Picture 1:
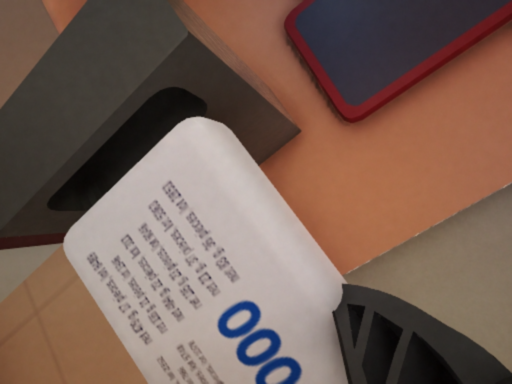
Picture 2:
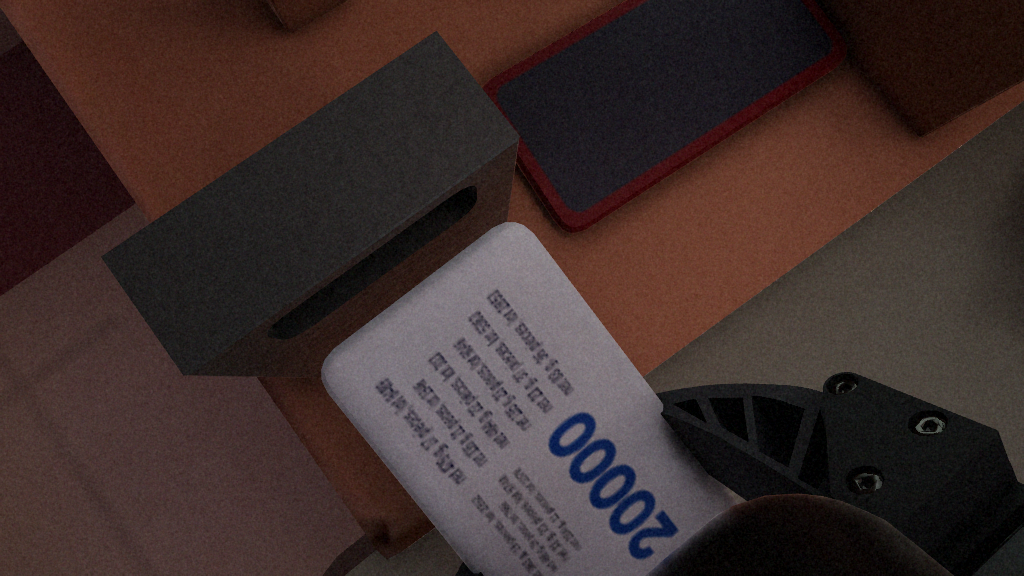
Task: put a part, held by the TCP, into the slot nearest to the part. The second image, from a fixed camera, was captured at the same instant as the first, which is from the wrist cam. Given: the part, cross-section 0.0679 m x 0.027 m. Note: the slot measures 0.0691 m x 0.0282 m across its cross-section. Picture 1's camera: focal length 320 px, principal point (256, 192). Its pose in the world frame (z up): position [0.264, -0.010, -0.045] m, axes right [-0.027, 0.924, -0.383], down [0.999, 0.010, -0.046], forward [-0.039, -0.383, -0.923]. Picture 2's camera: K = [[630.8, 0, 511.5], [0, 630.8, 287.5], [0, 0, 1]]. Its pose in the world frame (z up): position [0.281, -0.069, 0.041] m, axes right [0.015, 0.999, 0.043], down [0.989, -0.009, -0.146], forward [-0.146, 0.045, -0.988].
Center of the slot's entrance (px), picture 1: (128, 157)
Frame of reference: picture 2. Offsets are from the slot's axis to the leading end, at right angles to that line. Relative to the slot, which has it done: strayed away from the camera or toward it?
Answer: toward
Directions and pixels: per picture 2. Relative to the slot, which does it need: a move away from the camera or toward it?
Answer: away
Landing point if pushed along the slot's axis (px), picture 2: (387, 250)
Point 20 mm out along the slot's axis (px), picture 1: (152, 202)
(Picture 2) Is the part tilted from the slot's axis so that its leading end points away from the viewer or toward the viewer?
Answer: Toward
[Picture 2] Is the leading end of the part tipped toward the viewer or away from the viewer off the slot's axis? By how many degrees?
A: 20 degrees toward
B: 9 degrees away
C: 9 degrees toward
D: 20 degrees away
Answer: C
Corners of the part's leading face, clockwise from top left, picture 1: (58, 233), (185, 110), (214, 120), (103, 223)
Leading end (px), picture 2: (414, 287)
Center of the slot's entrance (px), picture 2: (378, 264)
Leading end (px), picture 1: (137, 176)
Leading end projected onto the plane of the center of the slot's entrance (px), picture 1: (121, 147)
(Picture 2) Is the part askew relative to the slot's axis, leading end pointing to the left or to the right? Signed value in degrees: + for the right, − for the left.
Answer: -1
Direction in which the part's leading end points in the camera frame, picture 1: [-0.60, -0.79, 0.12]
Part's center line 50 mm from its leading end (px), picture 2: (526, 431)
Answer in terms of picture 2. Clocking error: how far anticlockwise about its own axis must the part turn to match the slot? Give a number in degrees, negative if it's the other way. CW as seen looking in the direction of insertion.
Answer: 0
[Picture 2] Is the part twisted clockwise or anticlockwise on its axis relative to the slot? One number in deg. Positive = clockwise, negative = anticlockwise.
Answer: 0
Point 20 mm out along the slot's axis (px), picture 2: (420, 320)
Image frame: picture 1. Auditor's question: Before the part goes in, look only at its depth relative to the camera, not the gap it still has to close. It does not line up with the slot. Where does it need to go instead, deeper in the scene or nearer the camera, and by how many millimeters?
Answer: Deeper in the scene, 7.9 mm
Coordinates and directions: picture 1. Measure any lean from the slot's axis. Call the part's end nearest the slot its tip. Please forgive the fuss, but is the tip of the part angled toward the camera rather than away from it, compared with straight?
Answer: Yes
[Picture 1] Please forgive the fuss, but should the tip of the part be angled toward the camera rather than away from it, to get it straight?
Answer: No
